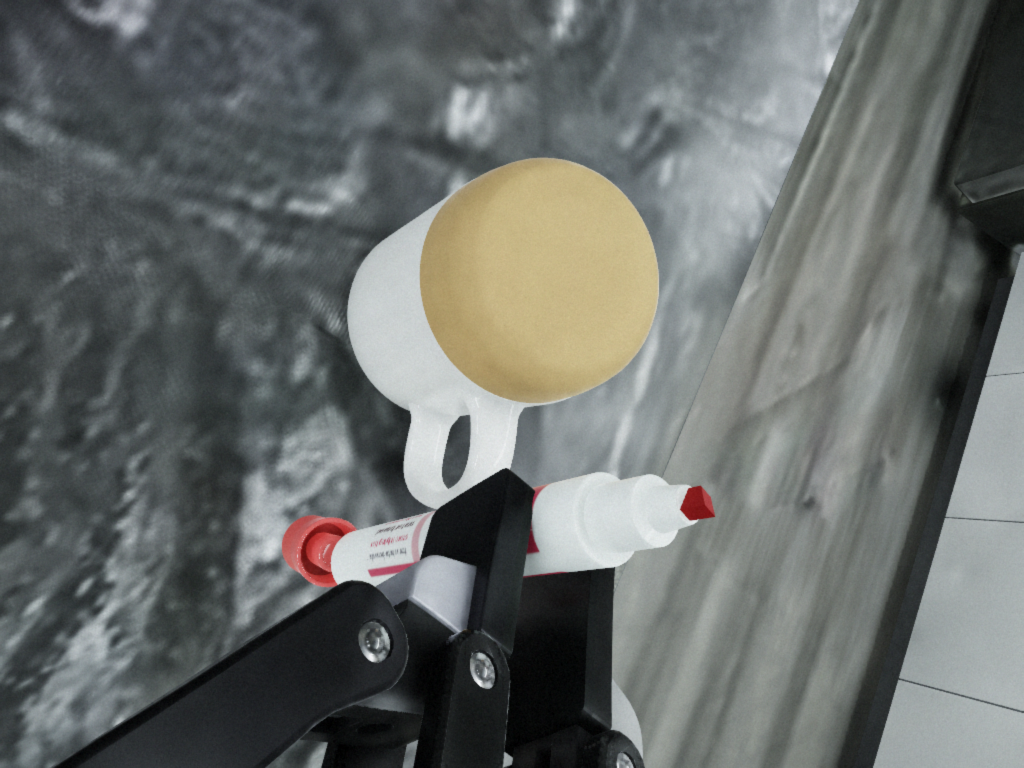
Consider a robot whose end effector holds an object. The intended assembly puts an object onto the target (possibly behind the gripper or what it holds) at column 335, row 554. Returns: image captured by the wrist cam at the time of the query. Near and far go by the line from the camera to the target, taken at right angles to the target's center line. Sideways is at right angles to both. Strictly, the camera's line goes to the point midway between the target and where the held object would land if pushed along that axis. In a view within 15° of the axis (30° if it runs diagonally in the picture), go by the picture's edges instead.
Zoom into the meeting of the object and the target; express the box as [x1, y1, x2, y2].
[250, 490, 420, 660]
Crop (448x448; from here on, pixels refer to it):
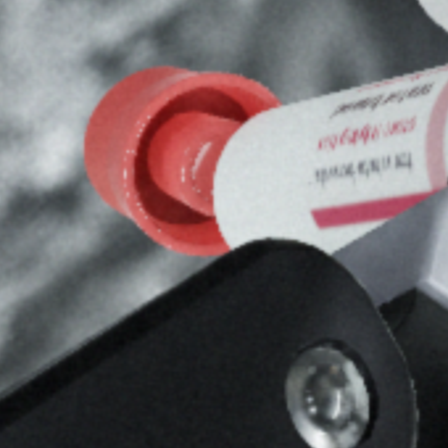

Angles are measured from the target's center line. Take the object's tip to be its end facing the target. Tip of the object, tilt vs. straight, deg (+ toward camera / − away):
6°

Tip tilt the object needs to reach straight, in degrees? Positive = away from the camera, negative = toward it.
+6°

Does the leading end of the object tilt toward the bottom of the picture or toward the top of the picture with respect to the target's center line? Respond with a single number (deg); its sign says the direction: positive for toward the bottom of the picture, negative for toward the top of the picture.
+14

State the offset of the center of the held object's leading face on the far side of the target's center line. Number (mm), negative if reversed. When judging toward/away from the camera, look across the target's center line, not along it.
+5.5

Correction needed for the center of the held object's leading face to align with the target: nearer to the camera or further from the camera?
Nearer
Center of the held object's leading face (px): x=287, y=192
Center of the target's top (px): x=226, y=169
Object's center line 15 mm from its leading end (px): x=362, y=178
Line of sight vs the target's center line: 17°
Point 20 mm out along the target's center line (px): x=286, y=193
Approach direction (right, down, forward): [-0.48, 0.08, 0.88]
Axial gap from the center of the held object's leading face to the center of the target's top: 4.1 mm
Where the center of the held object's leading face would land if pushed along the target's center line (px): x=275, y=187
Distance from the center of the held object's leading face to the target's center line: 5.5 mm
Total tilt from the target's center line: 15°
